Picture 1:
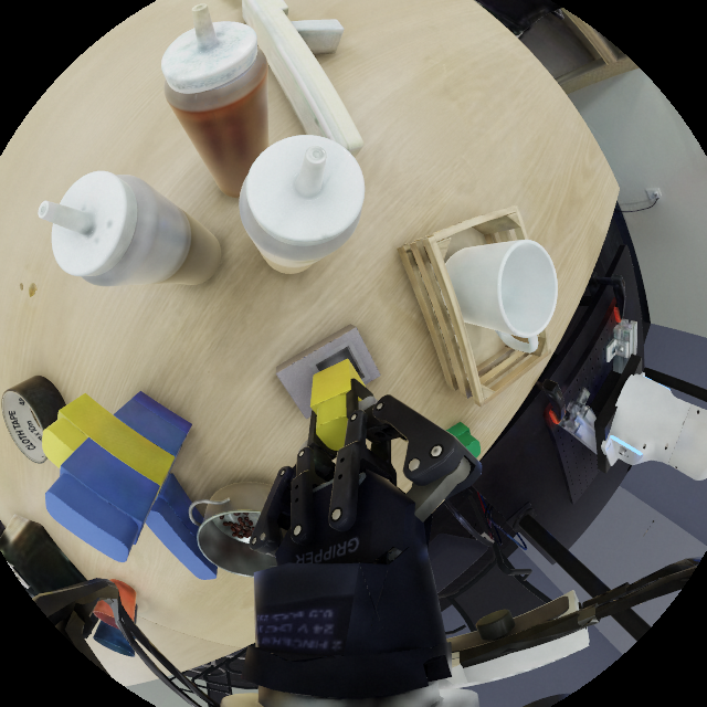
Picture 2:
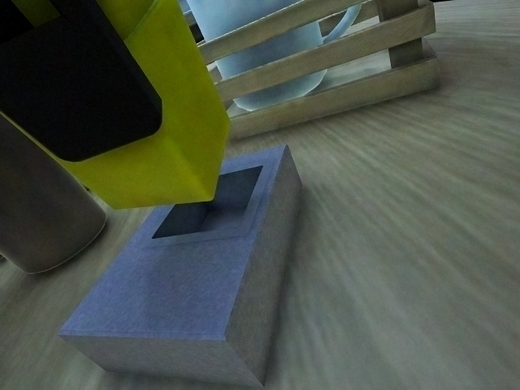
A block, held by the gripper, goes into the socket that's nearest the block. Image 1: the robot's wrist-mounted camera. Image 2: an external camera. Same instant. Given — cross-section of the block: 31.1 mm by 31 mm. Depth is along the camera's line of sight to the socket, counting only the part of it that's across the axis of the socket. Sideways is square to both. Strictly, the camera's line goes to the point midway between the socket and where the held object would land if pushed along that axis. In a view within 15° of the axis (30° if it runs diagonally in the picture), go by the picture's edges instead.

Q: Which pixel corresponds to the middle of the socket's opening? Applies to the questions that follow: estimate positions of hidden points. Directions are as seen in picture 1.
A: (340,371)
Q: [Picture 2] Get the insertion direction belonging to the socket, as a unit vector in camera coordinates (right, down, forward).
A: [0.37, 0.78, 0.51]
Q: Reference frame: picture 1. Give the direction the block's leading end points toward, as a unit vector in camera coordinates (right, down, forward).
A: [-0.06, -0.50, 0.86]
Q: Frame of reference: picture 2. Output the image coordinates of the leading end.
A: (174,162)
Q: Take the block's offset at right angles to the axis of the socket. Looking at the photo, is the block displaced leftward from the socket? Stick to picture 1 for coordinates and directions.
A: Yes
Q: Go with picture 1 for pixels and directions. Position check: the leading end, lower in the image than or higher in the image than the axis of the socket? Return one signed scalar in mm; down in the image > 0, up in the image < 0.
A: 2
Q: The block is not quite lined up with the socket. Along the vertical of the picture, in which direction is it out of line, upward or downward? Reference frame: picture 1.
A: Downward
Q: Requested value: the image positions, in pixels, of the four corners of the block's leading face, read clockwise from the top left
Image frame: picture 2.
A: (146,134), (231,120), (213,200), (111,210)
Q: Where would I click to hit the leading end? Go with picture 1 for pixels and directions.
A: (339,381)
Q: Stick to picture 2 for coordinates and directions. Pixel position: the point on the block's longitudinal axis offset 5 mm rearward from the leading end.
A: (166,150)
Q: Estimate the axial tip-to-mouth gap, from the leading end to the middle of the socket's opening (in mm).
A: 19 mm
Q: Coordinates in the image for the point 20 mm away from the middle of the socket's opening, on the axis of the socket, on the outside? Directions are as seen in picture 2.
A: (181,149)
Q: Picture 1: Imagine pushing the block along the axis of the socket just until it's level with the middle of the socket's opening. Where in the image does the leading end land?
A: (335,374)
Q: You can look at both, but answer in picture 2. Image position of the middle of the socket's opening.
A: (210,199)
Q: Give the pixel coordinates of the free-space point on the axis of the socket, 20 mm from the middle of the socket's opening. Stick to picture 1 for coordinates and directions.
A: (346,378)
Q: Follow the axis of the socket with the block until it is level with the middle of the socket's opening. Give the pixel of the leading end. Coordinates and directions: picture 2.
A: (204,209)
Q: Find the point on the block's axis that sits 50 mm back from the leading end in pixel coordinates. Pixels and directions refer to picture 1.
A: (341,426)
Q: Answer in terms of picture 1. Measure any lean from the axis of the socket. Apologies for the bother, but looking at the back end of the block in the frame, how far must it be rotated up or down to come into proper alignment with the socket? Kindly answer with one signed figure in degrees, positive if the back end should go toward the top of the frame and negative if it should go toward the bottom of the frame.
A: +16°
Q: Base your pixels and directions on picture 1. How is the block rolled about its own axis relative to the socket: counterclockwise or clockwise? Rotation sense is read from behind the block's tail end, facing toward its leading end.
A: Counterclockwise
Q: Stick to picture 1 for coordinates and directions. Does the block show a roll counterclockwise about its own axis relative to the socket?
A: Yes
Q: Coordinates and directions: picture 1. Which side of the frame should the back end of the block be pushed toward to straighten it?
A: Right
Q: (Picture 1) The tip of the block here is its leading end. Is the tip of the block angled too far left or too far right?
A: Too far right
